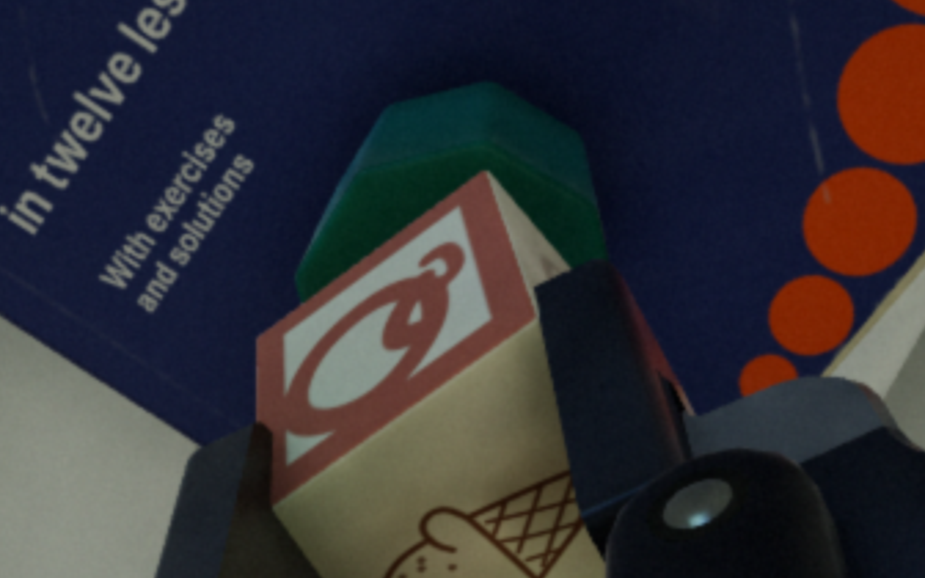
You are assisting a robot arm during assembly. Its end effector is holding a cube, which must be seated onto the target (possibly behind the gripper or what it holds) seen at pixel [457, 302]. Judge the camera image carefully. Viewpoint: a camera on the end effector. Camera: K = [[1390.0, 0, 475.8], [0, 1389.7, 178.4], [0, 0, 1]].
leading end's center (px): (462,354)
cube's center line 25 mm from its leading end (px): (499,508)
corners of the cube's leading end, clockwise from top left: (253,337), (485,165), (658,370), (441,521)
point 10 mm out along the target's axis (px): (455,331)
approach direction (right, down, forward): [0.02, -0.25, 0.97]
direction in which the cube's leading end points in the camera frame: [-0.14, -0.42, 0.90]
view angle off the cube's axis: 33 degrees
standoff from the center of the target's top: 28.1 mm
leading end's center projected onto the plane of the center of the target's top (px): (468,269)
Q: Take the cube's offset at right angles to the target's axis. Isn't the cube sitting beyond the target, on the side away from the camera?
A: No
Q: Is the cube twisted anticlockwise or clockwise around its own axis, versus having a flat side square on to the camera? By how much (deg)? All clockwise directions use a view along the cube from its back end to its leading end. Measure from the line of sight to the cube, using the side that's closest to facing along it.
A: anticlockwise, 25 degrees
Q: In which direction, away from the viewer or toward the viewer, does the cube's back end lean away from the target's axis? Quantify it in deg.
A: away, 10 degrees
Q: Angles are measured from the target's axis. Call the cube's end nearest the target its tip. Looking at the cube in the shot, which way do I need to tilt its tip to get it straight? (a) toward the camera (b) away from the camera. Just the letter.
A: b
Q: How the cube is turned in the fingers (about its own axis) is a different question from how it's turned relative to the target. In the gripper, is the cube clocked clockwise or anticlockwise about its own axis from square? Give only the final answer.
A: anticlockwise
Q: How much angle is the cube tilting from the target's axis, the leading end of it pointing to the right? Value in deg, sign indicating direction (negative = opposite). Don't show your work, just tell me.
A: -10
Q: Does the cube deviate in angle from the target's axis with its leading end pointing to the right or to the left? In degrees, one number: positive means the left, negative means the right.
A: +10
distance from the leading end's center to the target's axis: 4.5 mm
